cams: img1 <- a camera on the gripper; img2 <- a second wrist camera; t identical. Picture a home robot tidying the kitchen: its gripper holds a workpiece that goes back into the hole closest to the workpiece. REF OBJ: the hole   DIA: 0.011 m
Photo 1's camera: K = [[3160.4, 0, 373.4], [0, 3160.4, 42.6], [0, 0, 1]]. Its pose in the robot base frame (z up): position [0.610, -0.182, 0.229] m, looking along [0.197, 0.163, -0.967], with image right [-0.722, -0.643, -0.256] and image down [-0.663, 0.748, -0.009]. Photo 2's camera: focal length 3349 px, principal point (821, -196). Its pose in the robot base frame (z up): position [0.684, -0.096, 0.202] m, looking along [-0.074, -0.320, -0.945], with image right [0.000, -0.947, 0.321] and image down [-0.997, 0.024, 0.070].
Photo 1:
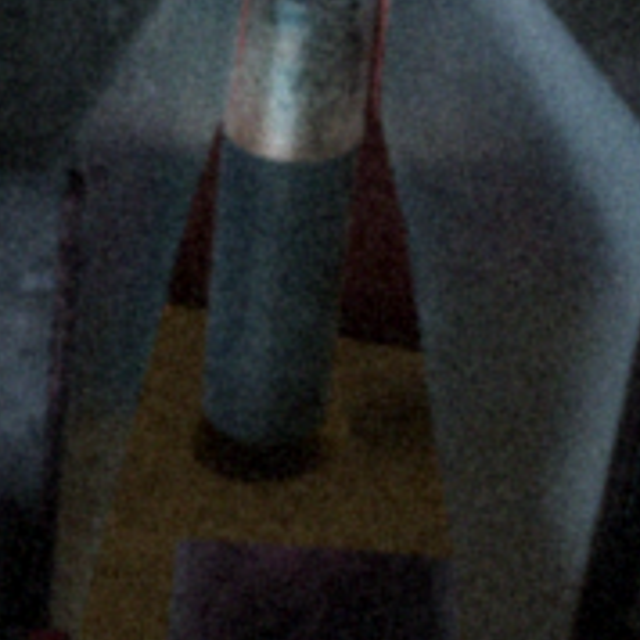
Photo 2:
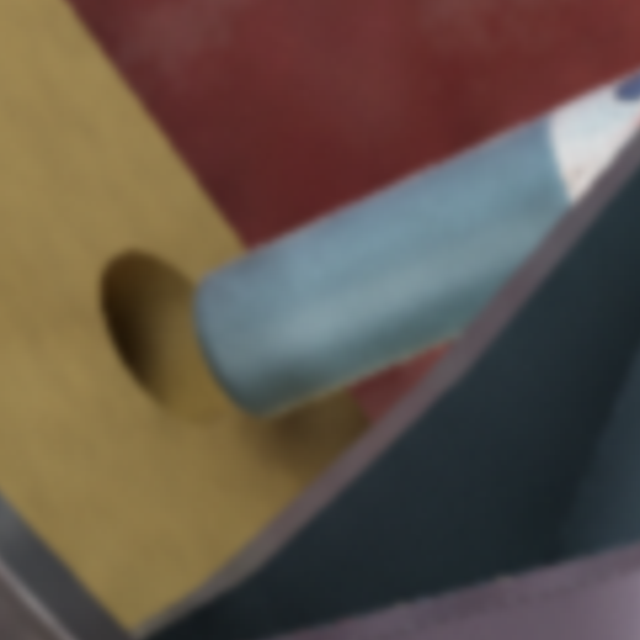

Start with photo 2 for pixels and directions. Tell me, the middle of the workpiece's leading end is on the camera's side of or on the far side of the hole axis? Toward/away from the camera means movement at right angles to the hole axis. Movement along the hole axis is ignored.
Camera's side
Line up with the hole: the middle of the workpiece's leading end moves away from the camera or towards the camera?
Away
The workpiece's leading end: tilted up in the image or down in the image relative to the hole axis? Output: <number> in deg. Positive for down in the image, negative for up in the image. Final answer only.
-8
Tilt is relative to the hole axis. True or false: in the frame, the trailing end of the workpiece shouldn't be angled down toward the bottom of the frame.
True
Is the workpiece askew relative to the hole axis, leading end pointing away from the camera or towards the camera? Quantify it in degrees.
Towards, 7°
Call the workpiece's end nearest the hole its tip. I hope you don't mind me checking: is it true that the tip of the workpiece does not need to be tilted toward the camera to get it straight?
Yes
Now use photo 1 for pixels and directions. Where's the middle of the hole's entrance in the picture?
(269, 435)
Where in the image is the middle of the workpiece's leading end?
(263, 414)
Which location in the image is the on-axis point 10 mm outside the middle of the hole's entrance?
(254, 315)
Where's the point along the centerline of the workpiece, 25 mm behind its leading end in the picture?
(295, 91)
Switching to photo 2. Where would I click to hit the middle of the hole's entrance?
(170, 337)
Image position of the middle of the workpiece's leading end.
(228, 349)
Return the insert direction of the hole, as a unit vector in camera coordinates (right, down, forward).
[-0.80, 0.53, 0.28]
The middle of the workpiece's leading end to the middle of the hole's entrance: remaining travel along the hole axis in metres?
0.0045 m
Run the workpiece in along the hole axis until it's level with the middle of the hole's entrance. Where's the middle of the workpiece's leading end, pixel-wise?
(166, 389)
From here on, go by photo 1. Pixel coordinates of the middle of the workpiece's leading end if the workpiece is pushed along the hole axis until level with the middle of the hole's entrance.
(270, 468)
